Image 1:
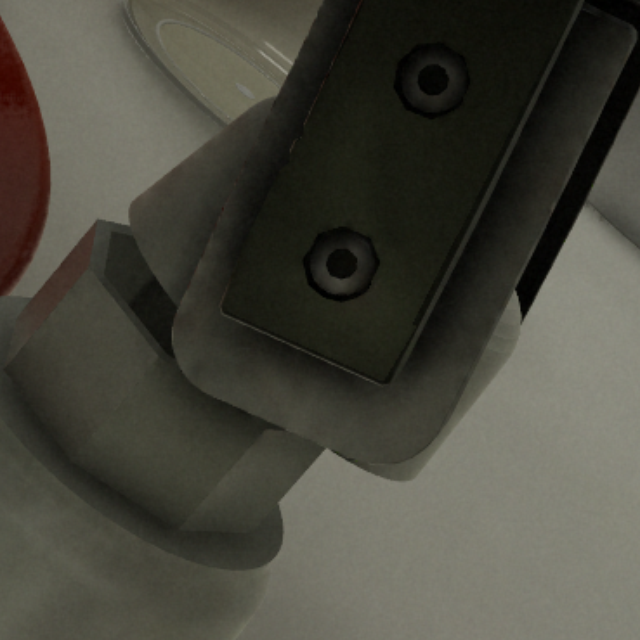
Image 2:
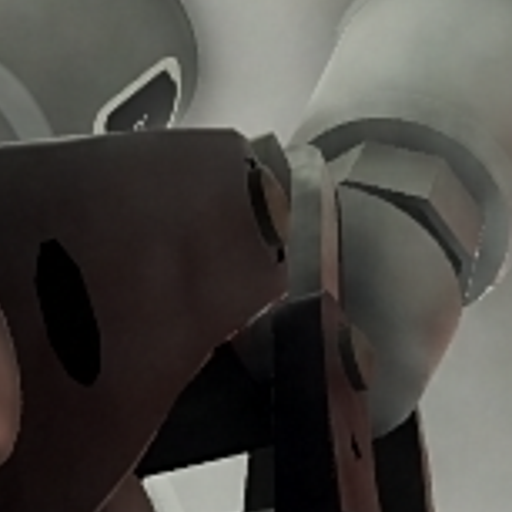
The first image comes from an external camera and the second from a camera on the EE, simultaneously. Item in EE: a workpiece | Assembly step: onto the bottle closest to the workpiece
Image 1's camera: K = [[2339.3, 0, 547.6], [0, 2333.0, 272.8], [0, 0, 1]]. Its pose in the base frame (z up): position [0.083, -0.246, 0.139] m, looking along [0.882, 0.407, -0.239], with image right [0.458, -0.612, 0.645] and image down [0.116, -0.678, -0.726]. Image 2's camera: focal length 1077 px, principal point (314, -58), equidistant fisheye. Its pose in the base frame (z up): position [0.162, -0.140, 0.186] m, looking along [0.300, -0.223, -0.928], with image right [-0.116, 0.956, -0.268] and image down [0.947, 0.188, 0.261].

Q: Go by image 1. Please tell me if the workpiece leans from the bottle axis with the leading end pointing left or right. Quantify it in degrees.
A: 4 degrees left
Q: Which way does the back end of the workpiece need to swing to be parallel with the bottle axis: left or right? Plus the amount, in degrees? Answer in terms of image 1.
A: 4 degrees left
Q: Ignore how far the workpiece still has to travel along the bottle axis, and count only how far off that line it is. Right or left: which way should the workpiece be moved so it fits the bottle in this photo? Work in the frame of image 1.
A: left
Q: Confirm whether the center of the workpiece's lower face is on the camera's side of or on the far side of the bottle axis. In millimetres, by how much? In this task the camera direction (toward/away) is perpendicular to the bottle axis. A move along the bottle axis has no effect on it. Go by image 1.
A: 0.1 mm to the camera's side
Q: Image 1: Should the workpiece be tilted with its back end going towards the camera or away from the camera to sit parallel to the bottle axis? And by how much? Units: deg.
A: 4 degrees towards
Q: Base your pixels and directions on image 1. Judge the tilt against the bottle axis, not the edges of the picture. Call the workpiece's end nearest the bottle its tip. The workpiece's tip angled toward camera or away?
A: toward
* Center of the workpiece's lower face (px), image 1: (278, 336)
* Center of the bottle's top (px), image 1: (216, 327)
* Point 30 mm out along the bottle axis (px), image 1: (449, 53)
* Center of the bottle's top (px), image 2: (371, 271)
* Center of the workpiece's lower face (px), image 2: (335, 289)
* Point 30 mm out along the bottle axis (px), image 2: (306, 421)
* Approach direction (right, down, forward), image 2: [0.27, -0.26, 0.93]
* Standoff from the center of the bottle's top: 2.9 mm
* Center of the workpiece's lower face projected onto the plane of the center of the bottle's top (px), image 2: (340, 277)
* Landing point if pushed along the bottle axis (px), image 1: (256, 361)
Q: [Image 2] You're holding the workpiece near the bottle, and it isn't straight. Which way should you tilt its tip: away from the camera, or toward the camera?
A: away
